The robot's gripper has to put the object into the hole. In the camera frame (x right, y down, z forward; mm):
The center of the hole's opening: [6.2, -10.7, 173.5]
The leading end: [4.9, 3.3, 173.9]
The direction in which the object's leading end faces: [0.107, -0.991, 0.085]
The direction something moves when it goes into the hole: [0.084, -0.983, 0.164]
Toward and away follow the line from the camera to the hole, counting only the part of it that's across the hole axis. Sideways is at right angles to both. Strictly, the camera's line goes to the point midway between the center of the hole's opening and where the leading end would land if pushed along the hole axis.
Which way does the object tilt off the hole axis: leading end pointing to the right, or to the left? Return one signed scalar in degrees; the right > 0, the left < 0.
1

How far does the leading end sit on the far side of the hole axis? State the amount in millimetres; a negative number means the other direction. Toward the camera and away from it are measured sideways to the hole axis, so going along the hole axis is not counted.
2.7

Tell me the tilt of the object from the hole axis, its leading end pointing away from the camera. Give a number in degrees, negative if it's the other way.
-5
